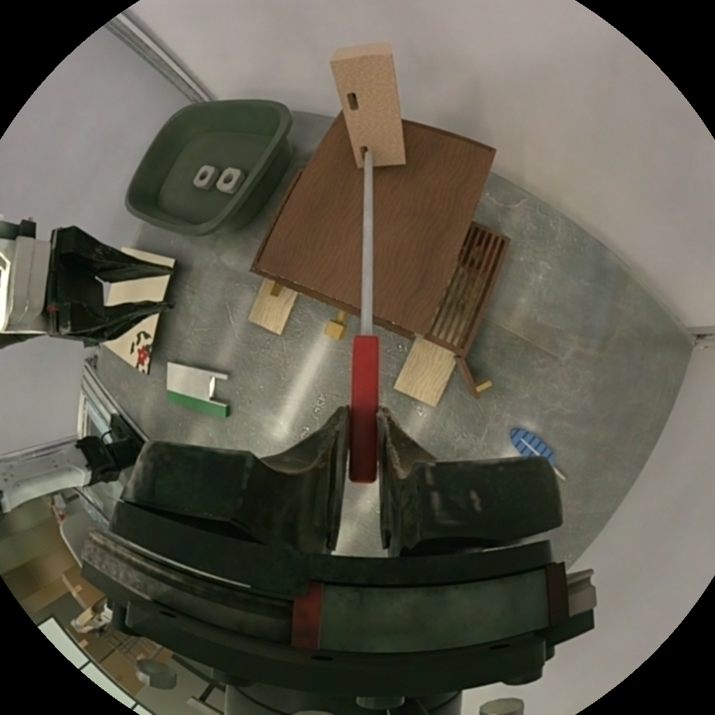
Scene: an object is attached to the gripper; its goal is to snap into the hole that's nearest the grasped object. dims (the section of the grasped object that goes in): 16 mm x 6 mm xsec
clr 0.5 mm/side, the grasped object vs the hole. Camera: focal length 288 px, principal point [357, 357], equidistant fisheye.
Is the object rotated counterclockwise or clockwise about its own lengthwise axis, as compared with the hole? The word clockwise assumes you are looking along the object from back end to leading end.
clockwise
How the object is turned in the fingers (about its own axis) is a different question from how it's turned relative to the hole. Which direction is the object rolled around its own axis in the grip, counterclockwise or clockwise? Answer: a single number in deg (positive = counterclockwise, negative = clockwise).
-2
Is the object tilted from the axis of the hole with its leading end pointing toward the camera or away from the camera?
toward
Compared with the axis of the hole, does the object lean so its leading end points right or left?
left
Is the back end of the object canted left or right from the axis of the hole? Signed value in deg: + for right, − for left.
2
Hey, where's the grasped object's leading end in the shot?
[368, 158]
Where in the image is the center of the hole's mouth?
[364, 153]
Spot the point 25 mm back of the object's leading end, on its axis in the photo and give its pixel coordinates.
[368, 175]
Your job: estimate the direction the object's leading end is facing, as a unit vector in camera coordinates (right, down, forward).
[0.03, -0.96, 0.27]
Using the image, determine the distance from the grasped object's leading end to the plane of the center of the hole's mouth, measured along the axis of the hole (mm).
12.1 mm
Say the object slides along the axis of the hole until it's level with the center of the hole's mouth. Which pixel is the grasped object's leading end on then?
[369, 151]
